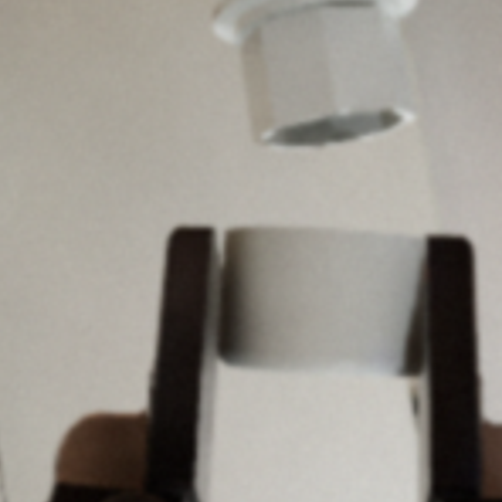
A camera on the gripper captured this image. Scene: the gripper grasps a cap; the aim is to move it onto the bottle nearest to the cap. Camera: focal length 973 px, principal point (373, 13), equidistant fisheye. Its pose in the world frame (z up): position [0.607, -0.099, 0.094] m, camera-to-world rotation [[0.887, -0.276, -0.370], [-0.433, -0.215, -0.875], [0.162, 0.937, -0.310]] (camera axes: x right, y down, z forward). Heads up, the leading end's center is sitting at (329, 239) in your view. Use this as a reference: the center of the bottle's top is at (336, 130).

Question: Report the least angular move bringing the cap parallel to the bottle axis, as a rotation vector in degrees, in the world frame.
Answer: [6, 10, 0]
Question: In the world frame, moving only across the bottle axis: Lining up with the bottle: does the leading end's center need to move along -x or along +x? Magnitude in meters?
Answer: +x, 0.0022 m
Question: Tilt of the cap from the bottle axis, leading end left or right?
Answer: Right
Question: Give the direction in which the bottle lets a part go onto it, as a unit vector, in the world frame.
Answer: [0.00, 0.00, -1.00]
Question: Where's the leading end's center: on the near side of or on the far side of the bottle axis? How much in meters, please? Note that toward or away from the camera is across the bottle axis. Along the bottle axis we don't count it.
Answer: Can't tell exactly from this view: probably between 0.0040 m to the near side and 0.0070 m to the far side. I'd look again from closer, or from another side.
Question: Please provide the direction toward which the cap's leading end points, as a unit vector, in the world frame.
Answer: [0.18, -0.10, -0.98]
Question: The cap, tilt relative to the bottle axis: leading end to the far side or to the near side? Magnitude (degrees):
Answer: Far side, 1°
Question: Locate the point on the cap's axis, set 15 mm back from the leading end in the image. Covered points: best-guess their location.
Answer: (323, 343)
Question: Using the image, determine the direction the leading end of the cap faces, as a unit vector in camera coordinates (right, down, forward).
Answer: [0.04, -0.94, 0.33]
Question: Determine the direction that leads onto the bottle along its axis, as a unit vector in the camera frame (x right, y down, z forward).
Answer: [-0.16, -0.94, 0.31]
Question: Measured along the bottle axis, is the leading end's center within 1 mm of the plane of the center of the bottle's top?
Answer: No
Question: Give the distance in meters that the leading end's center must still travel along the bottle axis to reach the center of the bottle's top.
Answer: 0.0162 m
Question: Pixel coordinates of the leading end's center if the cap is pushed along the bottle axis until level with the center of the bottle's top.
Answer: (312, 131)
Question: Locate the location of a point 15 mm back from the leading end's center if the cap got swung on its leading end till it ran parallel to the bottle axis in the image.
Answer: (345, 342)
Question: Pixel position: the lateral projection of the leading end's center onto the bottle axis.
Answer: (353, 237)
